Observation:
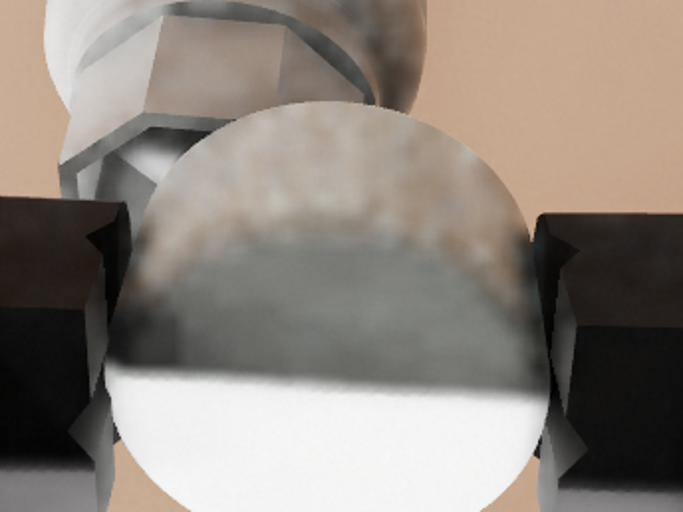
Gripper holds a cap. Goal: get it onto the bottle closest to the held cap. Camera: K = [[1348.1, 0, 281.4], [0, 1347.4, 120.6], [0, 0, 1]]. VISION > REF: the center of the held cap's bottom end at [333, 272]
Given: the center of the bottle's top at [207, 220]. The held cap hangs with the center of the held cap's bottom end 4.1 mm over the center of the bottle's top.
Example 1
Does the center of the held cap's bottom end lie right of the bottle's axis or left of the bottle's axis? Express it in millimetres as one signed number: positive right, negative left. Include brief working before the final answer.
Leading end at [333, 272], bottle at [207, 220]
Gap along the axis ≈ 4.1 mm
Pushed straight on, it lands at [336, 229]
Its miss has a component of 128.7 px right
Scale that way ≈ 13.01 px/mm
Offset = 128.7 / 13.01 = 9.9 mm
Answer: 9.9
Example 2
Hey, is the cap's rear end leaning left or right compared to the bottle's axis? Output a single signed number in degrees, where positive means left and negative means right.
1
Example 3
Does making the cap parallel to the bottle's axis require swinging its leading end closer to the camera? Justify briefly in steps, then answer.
If it were straight, the cap would be seen about 52° from end-on
It's seen about 36° from end-on
Its rear end leans 52 - 36 = 16° closer to the camera, so its leading end points farther from the camera
Answer: yes
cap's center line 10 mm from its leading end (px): [326, 359]
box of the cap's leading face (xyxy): [137, 99, 533, 421]
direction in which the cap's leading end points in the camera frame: [0.08, -0.50, 0.86]
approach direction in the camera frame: [0.08, -0.71, 0.70]
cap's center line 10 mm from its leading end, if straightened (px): [325, 386]
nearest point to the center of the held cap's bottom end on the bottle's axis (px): [201, 262]
